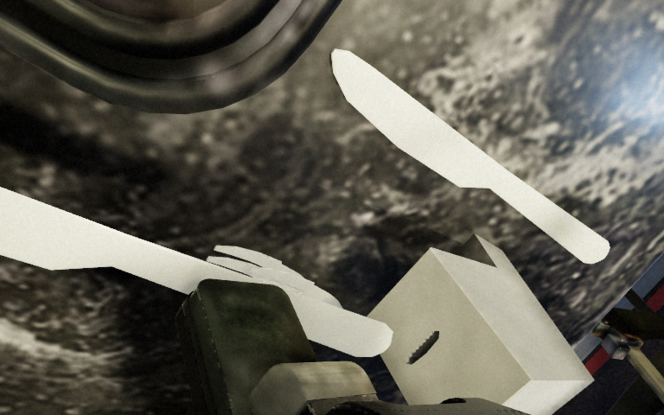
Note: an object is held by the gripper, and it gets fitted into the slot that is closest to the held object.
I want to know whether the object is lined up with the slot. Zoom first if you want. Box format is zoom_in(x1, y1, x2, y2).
zoom_in(250, 155, 510, 415)
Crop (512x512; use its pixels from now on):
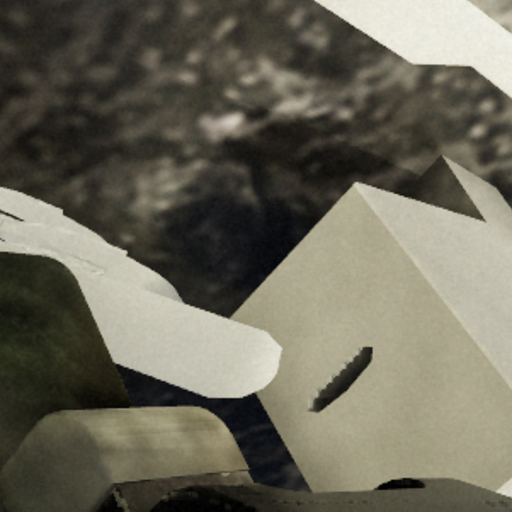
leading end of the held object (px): (270,376)
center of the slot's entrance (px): (340,381)
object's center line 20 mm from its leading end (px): (137,332)
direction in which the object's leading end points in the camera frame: [0.85, 0.37, 0.38]
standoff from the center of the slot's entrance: 21.3 mm
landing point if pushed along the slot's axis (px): (362,383)
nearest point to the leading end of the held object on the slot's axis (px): (247,374)
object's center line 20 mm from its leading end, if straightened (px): (161,369)
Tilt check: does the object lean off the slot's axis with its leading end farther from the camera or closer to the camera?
closer
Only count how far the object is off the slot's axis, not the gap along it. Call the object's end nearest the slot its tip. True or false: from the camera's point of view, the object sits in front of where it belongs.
True
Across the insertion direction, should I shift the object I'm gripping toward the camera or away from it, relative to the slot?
I should shift it away from the camera.
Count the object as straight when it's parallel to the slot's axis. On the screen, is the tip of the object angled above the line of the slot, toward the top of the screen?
No
